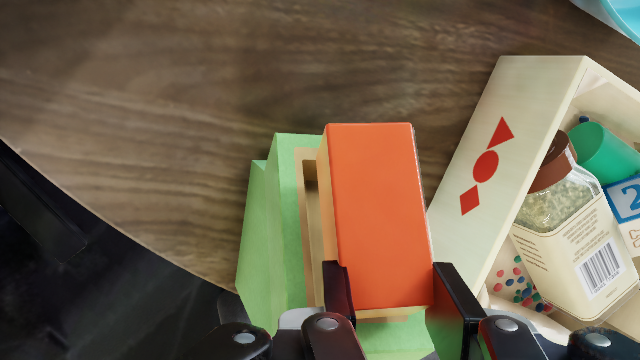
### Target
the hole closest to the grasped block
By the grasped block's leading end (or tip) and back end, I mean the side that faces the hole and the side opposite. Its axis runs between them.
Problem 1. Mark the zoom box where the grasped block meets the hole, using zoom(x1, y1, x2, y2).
zoom(240, 50, 550, 360)
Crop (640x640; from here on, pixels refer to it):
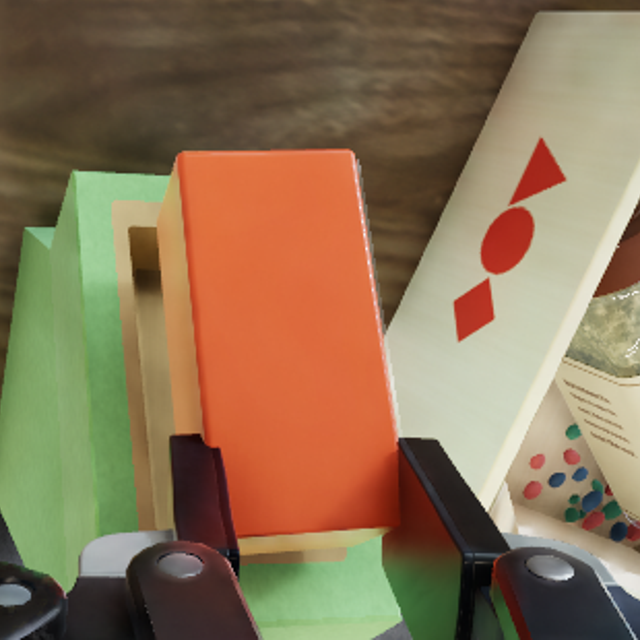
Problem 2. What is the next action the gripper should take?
Tilt the grasped block's back end 4 degrees right and 11 degrees up in the image, pivoting on its leading end. Move the grasped block 3 mm left and 6 mm up in the image. Then push it straight in.
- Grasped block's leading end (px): (252, 377)
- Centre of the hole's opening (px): (222, 368)
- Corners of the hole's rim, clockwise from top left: (127, 225), (276, 232), (327, 528), (156, 532)
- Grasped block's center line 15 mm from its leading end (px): (272, 354)
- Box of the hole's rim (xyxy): [127, 225, 327, 532]
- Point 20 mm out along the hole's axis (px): (254, 318)
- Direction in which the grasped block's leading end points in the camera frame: [-0.15, 0.33, 0.93]
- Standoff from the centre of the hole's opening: 10 mm
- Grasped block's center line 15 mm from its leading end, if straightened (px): (279, 338)
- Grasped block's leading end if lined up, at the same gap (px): (237, 345)
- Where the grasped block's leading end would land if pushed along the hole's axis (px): (236, 399)
